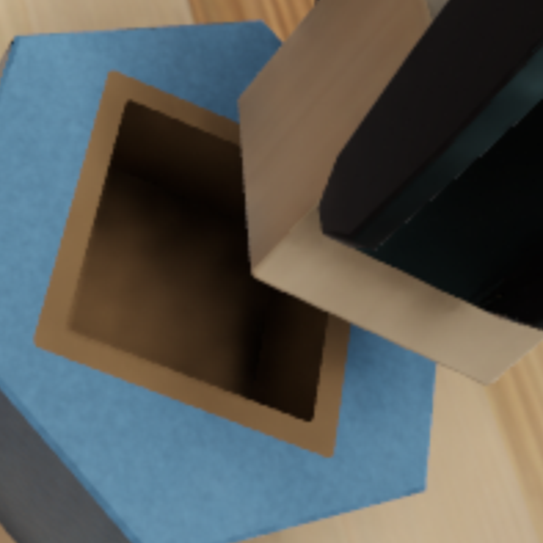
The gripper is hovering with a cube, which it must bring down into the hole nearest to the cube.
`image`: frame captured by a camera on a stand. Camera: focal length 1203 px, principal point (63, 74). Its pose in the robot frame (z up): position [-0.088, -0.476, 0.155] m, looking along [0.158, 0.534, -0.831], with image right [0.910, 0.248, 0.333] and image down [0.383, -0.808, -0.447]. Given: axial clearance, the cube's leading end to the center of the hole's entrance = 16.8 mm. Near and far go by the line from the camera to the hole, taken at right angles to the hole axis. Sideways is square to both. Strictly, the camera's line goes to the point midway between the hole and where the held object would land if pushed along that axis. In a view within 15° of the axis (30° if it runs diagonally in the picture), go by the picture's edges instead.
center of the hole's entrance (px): (216, 254)
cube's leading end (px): (353, 235)
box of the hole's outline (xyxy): [64, 98, 345, 424]
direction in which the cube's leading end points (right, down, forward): [-0.48, 0.70, 0.53]
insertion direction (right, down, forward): [-0.33, 0.45, 0.83]
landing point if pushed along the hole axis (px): (279, 281)

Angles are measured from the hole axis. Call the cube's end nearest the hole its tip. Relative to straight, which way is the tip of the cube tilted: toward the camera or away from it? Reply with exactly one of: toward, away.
toward

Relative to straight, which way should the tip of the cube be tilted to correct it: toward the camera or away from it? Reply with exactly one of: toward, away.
away

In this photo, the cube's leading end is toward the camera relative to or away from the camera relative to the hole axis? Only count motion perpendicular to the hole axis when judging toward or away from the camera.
away

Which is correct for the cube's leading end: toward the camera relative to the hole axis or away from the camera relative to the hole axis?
away

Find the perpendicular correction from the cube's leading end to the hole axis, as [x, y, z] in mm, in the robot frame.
[-8.8, 0.2, 0.0]

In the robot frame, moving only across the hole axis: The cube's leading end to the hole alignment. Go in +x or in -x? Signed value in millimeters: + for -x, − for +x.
8.8

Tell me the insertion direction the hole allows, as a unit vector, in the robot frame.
[0.00, 0.00, -1.00]

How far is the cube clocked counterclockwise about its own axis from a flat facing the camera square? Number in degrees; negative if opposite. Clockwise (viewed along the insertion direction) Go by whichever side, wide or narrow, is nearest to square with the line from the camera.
33

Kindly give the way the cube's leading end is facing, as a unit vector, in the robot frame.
[-0.09, -0.40, -0.91]

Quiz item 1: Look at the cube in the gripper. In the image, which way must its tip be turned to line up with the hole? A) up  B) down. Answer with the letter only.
A
